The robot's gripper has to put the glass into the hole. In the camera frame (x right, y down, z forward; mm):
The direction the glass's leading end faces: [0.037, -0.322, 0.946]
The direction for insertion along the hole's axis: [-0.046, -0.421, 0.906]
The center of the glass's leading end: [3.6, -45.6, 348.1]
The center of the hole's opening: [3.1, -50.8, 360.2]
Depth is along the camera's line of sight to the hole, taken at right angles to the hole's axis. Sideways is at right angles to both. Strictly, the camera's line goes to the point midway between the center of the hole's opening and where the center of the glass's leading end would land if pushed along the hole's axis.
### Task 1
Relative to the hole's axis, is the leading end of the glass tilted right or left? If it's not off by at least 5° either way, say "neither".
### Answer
neither

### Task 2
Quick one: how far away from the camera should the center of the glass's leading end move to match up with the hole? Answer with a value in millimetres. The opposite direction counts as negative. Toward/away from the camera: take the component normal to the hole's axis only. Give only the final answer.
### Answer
0

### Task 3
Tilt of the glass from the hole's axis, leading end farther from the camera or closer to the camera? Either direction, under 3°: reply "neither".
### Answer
Farther

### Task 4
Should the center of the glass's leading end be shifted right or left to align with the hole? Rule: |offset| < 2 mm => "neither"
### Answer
neither
